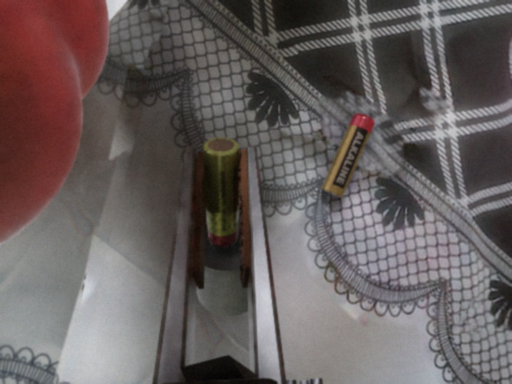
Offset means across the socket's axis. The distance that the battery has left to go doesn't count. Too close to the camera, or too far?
Too close.

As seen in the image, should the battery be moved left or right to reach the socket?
Right

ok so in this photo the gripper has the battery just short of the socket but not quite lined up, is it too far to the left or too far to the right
too far to the left
